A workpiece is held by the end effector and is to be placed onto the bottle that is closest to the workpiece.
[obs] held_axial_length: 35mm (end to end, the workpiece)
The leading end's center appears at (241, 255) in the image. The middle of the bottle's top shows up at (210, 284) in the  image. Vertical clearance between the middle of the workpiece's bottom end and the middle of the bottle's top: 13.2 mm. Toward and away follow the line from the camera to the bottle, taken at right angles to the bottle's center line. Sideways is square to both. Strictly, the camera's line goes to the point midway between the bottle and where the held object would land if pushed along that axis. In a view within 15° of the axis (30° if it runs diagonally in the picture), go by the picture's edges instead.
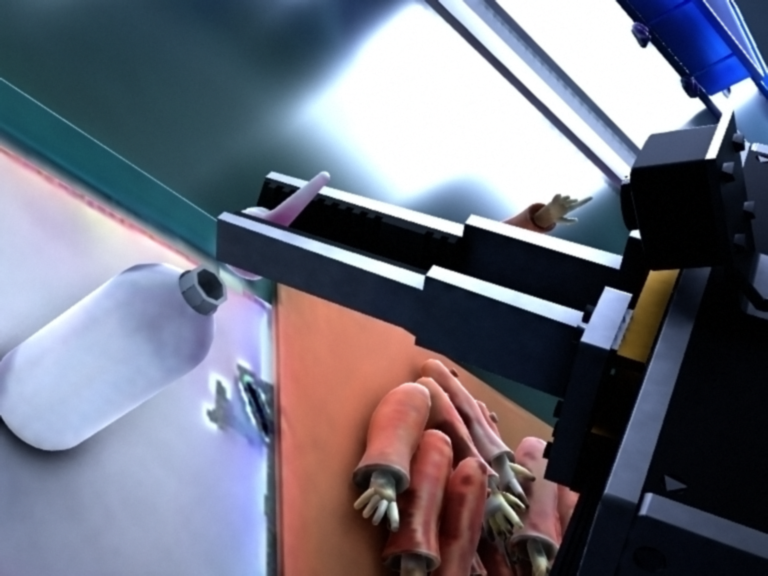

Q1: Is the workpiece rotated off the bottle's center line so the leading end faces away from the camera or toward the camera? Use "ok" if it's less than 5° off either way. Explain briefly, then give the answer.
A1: Leading end at (241, 255)
30 mm back along its center line: (312, 187)
If it were straight, that would be at (323, 197)
The difference has a component of 1.7 px toward the camera
At about 1.86 px/mm, that's 1.7 / 1.86 = 0.9 mm
Its rear end leans asin(0.9 / 30) = 2° that way, so its leading end points away from the camera
Answer: ok
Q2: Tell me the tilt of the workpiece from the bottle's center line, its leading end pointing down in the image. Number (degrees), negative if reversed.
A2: 7
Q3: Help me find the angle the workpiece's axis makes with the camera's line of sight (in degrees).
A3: 55
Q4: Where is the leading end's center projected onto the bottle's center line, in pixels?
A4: (244, 261)
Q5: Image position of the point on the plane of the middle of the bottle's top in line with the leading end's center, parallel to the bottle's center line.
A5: (207, 278)
